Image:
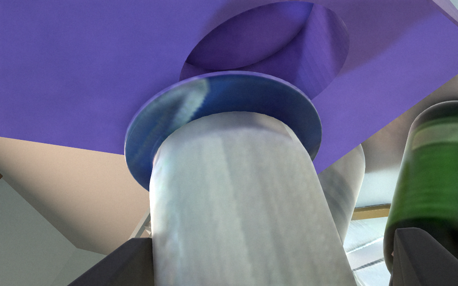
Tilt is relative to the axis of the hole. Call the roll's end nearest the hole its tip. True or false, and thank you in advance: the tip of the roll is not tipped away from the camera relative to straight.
False
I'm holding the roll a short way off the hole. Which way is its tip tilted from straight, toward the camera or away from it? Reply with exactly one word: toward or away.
away
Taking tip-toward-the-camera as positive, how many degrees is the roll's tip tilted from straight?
-10 degrees
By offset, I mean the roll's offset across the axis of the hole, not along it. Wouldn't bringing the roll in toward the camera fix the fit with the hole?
No
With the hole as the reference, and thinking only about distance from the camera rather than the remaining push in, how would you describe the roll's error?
Closer to the camera than the target
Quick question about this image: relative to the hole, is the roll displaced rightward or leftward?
It's displaced leftward.
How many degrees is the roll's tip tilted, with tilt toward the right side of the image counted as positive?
5°
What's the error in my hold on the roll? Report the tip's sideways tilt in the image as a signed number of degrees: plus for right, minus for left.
5°
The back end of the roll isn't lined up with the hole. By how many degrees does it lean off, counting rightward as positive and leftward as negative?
-5°
